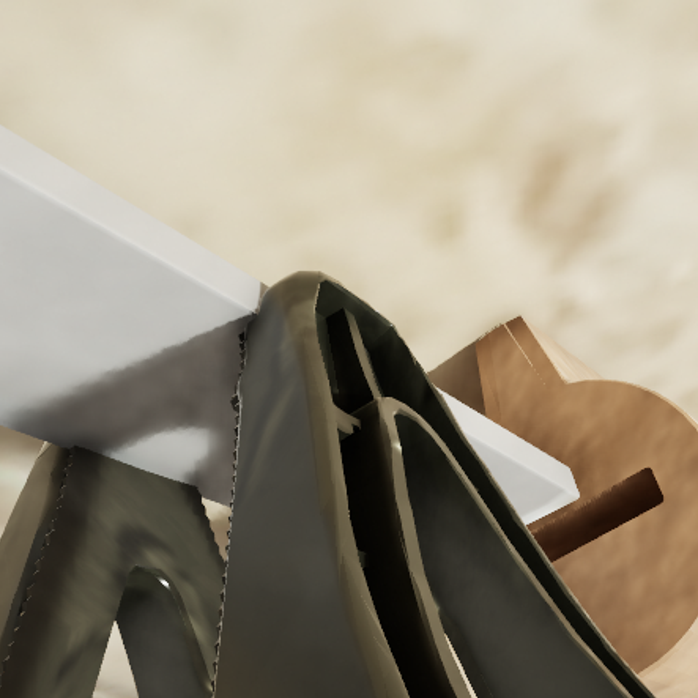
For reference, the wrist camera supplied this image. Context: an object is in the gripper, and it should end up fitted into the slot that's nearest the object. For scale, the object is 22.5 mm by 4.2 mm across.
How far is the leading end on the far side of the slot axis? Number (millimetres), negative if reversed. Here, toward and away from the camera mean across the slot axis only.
7.0

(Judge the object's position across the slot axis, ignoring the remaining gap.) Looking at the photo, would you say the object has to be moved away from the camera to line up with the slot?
No

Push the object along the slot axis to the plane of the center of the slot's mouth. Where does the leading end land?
[514, 533]

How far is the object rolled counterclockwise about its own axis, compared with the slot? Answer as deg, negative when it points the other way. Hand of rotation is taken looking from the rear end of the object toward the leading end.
-2

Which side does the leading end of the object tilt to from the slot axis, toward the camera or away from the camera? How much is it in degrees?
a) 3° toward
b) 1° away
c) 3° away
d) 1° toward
c

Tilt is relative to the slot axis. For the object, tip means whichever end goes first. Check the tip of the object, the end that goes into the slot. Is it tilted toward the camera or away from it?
Away from it

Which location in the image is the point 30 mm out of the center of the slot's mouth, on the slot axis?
[432, 457]

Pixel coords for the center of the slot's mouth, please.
[572, 529]

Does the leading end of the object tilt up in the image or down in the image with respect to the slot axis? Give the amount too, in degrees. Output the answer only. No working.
0°

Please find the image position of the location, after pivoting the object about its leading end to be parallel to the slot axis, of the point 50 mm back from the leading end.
[199, 384]

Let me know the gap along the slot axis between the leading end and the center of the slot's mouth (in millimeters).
4.7 mm
